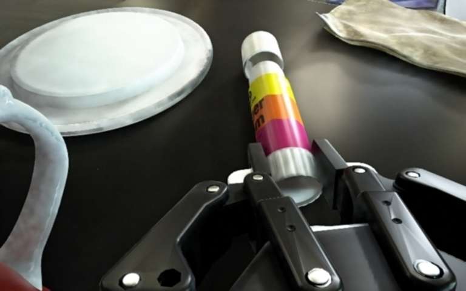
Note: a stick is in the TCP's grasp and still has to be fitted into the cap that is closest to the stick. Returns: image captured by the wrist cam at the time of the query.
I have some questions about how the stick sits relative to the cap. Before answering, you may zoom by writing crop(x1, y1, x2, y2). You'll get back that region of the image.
crop(180, 0, 360, 180)
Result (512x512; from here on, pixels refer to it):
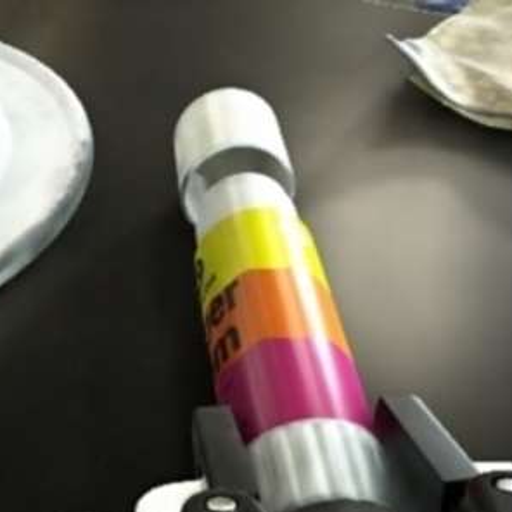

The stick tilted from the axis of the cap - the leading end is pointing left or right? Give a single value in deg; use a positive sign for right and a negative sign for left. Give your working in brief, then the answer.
Leading end at (242, 212)
50 mm back along its center line: (273, 337)
If it were straight, that would be at (269, 339)
The difference has a component of 4.6 px right
At about 4.53 px/mm, that's 4.6 / 4.53 = 1.0 mm
Its back end leans asin(1.0 / 50) = 1° that way, so its leading end points left
Final answer: -1

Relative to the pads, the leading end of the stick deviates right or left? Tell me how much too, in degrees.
0°

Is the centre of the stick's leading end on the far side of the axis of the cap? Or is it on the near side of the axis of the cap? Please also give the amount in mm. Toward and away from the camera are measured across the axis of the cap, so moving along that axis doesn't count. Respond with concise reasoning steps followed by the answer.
Leading end at (242, 212), cap at (237, 193)
Gap along the axis ≈ 5.7 mm
Pushed straight in, it lands at (240, 199)
Its miss has a component of 6.6 px to the far side
Scale that way ≈ 3.18 px/mm
Offset = 6.6 / 3.18 = 2.1 mm
Final answer: far side, 2.1 mm
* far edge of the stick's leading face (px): (250, 248)
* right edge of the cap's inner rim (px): (290, 180)
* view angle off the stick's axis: 35°
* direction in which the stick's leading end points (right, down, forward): [-0.07, -0.72, 0.69]
